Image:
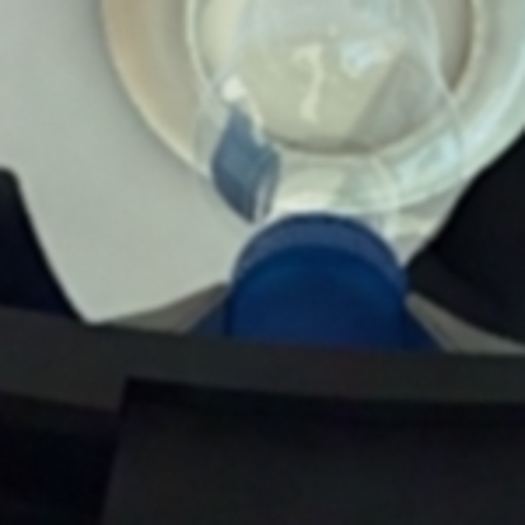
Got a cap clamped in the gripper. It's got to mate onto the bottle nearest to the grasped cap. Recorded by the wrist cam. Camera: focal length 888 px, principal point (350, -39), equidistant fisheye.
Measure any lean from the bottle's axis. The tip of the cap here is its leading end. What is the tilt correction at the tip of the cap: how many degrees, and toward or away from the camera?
8° toward the camera
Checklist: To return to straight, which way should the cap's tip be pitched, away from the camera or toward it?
The tip should be pitched 8° toward the camera.
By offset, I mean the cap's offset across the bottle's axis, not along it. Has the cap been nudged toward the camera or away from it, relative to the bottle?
Away from it
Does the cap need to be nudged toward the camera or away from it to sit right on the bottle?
Toward it
